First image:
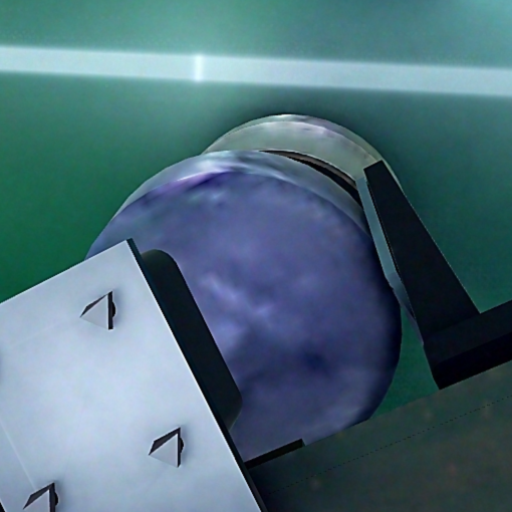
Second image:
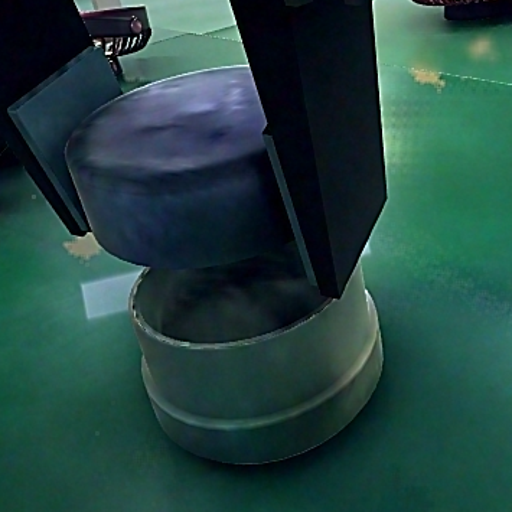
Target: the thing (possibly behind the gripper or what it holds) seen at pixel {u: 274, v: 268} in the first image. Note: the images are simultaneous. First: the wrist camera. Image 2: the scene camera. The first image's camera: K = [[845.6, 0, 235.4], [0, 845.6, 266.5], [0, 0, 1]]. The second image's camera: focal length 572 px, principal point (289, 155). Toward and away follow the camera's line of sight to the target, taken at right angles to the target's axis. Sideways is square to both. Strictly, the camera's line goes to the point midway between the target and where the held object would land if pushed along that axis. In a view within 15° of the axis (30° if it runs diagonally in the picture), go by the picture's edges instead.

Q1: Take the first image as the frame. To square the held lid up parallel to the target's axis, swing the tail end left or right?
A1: left
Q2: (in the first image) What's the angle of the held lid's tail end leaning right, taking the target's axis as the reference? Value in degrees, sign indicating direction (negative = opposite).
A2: +6
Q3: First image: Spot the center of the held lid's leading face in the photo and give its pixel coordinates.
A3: (241, 297)
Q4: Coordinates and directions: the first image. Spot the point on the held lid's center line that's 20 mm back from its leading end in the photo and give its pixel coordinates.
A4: (233, 337)
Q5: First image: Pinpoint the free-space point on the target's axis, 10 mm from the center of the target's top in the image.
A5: (268, 283)
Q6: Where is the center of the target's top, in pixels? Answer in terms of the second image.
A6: (243, 270)
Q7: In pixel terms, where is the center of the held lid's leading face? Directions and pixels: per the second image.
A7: (220, 186)
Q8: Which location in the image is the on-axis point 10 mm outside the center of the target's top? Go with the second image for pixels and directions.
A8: (234, 235)
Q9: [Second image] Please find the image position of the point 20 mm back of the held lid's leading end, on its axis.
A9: (203, 111)
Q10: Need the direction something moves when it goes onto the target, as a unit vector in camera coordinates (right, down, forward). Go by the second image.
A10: [0.19, 0.91, 0.37]
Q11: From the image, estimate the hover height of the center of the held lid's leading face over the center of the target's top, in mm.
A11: 21.9 mm
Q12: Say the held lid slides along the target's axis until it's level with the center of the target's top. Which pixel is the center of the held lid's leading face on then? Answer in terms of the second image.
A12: (240, 262)
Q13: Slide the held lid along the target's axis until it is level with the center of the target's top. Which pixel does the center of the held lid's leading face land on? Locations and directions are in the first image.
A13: (258, 263)
